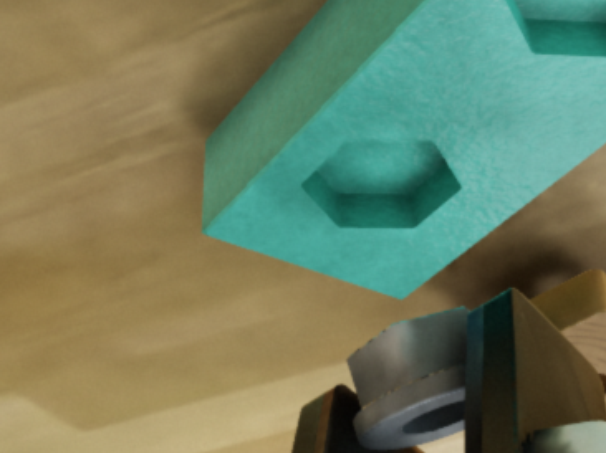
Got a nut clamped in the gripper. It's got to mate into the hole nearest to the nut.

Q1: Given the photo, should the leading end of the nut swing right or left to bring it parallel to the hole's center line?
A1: Right
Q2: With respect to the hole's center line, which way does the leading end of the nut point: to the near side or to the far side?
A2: Near side
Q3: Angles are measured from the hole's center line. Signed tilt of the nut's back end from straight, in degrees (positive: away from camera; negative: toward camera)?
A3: +11°
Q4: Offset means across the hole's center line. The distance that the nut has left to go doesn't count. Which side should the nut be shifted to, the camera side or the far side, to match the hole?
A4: The camera side, 5.7 mm.
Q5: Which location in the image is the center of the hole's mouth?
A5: (382, 186)
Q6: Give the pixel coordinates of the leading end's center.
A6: (416, 339)
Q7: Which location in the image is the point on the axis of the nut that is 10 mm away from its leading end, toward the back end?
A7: (439, 406)
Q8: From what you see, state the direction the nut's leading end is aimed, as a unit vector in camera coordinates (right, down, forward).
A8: [-0.30, -0.83, 0.48]
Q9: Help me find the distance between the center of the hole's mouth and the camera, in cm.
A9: 14.8 cm
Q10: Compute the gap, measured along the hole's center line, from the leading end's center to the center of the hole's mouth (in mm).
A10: 23.9 mm
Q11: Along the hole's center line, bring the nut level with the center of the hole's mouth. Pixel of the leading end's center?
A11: (400, 207)
